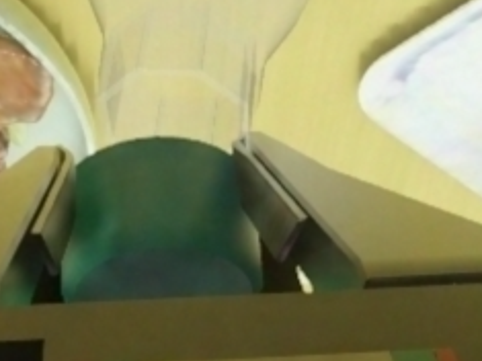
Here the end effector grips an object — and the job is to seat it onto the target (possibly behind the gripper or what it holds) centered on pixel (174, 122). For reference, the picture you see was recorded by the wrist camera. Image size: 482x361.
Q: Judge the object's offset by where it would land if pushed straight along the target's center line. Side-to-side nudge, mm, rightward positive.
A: 1 mm
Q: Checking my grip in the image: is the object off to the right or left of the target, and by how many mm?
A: Left, 1 mm
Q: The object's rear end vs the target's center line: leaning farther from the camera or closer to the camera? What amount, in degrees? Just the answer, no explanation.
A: closer, 2.0°
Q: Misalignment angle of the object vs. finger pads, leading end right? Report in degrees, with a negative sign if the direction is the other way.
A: 0.9
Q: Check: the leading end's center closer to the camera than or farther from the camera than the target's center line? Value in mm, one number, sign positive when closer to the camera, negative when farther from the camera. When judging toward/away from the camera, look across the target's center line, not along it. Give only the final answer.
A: -11
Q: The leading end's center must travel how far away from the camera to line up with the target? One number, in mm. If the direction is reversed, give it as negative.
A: -11
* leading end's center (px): (158, 202)
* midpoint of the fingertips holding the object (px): (156, 183)
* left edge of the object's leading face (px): (57, 199)
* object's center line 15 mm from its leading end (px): (162, 280)
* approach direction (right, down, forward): [0.10, -0.82, 0.57]
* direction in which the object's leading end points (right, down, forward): [-0.05, -0.81, 0.59]
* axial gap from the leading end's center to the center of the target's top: 8 mm
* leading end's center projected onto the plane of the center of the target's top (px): (164, 164)
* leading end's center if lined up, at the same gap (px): (168, 160)
